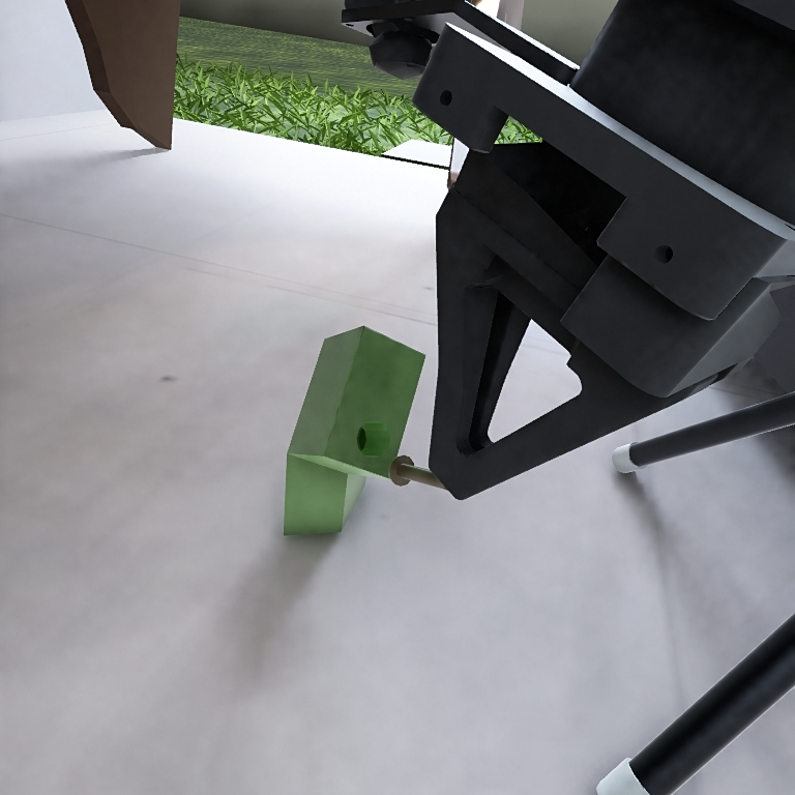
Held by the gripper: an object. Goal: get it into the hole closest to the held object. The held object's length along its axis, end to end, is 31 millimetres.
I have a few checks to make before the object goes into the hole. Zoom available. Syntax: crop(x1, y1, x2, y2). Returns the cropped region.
crop(330, 370, 480, 520)
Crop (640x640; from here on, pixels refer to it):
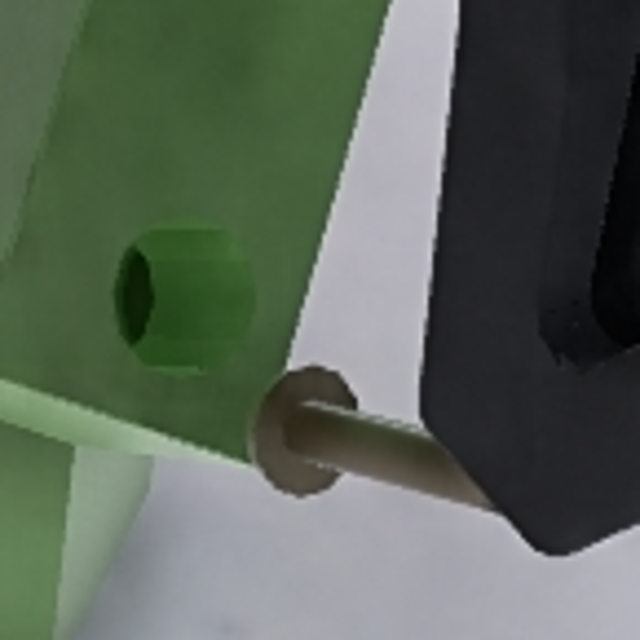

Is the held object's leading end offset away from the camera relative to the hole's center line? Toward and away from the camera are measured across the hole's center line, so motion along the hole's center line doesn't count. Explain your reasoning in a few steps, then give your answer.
Leading end at [285, 425], hole at [185, 296]
Gap along the axis ≈ 12.8 mm
Pushed straight in, it lands at [207, 417]
Its miss has a component of 28.7 px away from the camera
Scale that way ≈ 10.71 px/mm
Offset = 28.7 / 10.71 = 2.7 mm
=> yes

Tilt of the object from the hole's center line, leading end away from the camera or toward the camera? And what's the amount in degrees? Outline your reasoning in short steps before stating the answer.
If it were straight, the object would be seen about 30° from end-on
It's seen about 37° from end-on
Its rear end leans 37 - 30 = 7° away from the camera, so its leading end points toward the camera
=> 7 degrees toward

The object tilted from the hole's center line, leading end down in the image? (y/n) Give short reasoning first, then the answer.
Leading end at [285, 425]
20 mm back along its center line: [447, 466]
If it were straight, that would be at [426, 439]
The difference has a component of 26.8 px down in the image
At about 14.06 px/mm, that's 26.8 / 14.06 = 1.9 mm
Its rear end leans asin(1.9 / 20) = 5° that way, so its leading end points up in the image
=> no

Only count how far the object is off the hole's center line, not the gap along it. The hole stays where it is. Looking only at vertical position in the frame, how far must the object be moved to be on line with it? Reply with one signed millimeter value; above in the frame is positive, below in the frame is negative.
+9.8 mm

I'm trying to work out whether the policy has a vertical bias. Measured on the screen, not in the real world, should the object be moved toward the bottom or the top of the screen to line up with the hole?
Top
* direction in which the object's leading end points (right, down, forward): [-0.58, -0.05, 0.81]
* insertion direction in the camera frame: [-0.50, 0.05, 0.86]
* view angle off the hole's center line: 28 degrees
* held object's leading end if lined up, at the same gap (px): [263, 297]
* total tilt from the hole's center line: 8 degrees
